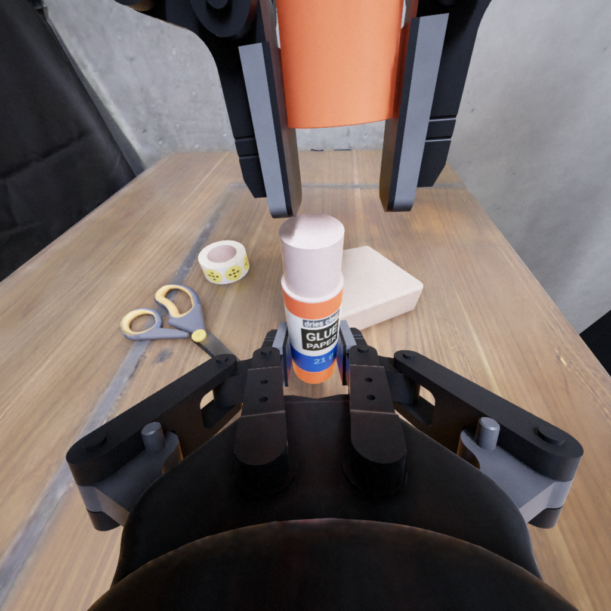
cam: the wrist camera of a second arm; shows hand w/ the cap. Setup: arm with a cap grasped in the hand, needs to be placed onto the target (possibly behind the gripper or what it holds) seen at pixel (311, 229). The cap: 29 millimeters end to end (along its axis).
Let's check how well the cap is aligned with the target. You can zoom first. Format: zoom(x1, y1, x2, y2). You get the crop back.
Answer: zoom(180, 0, 520, 340)
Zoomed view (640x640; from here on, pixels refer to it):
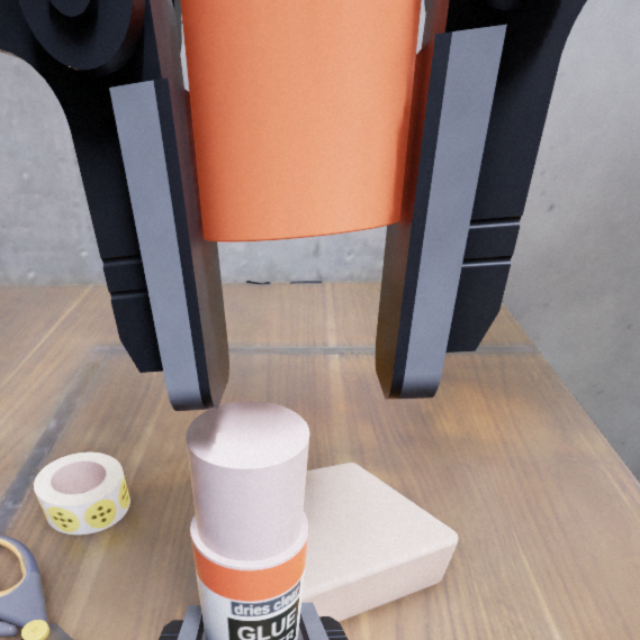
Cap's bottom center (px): (299, 229)
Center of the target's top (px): (247, 431)
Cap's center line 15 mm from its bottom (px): (299, 77)
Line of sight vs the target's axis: 59°
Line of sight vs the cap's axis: 86°
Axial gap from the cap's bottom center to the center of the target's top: 32.4 mm
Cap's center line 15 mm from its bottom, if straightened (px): (307, 75)
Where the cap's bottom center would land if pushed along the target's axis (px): (288, 433)
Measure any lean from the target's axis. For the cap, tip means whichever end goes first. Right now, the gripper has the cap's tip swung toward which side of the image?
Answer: Right
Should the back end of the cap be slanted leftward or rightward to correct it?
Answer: It should be slanted rightward.
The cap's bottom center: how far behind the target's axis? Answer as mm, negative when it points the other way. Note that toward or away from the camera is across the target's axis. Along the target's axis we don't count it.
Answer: -0.5
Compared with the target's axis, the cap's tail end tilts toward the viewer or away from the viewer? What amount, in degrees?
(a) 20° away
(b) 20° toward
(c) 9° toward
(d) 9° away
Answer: d
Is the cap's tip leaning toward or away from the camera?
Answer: It's leaning toward the camera.
